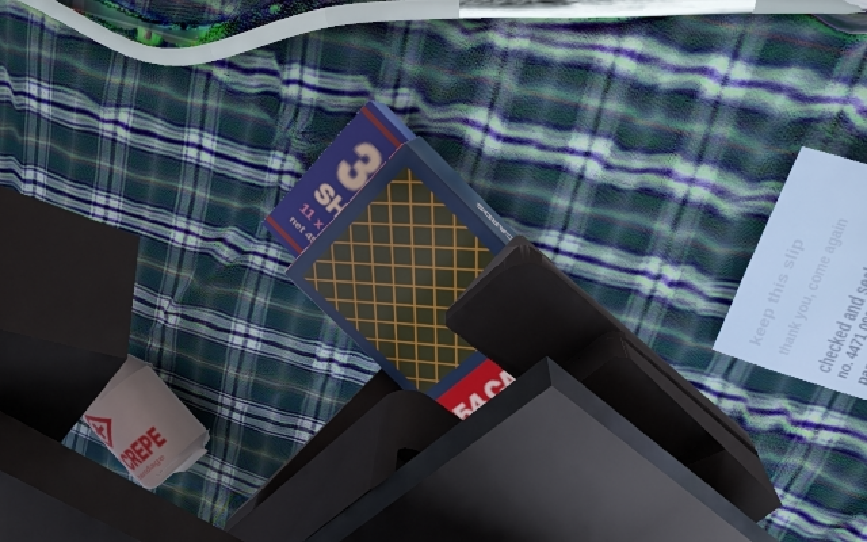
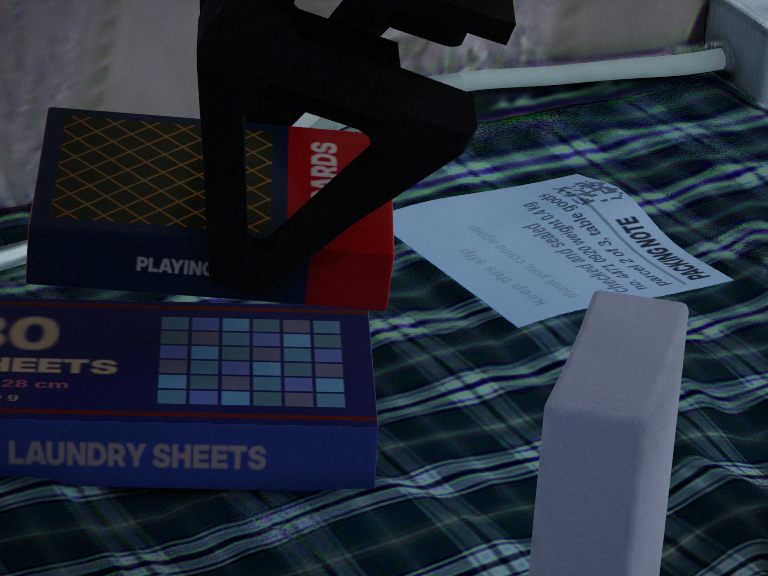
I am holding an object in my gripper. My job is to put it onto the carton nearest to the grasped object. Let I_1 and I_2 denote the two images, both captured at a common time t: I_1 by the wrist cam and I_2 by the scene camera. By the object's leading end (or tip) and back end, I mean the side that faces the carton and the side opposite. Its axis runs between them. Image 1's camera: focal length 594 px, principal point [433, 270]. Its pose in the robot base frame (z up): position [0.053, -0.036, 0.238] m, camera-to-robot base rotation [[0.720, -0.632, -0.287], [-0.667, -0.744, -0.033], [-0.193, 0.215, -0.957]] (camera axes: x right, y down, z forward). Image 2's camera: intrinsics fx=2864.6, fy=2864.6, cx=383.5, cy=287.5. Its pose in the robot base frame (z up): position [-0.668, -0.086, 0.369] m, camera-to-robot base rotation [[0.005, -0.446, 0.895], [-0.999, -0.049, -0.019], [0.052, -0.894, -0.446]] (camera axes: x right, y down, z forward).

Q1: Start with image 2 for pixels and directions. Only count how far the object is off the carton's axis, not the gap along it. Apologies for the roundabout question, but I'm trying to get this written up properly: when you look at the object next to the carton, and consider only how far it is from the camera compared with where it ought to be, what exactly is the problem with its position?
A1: It's too far from the camera

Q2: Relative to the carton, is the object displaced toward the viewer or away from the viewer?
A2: Away from the viewer

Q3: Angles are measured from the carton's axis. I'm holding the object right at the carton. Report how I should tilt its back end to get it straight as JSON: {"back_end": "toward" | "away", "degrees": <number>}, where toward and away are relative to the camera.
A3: {"back_end": "away", "degrees": 7}

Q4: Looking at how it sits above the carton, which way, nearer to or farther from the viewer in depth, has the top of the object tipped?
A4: Toward the viewer

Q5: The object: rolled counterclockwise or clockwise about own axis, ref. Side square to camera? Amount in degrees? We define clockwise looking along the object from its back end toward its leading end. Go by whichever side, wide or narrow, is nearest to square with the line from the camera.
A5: counterclockwise, 1°

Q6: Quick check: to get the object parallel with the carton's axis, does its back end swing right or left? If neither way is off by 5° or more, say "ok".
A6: ok

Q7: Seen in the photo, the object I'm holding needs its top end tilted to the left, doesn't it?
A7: Yes
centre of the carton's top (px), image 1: [417, 271]
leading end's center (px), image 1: [456, 295]
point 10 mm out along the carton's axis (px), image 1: [411, 277]
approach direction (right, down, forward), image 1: [0.19, -0.22, 0.96]
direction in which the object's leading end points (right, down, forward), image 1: [0.24, -0.33, 0.91]
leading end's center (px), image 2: [210, 236]
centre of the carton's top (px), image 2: [149, 358]
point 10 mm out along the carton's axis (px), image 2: [150, 323]
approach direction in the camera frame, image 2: [-0.05, 0.89, 0.45]
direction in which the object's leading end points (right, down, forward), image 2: [-0.10, 0.83, 0.54]
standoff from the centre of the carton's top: 29 mm
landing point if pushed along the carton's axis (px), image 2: [207, 336]
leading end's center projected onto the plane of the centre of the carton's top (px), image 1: [468, 276]
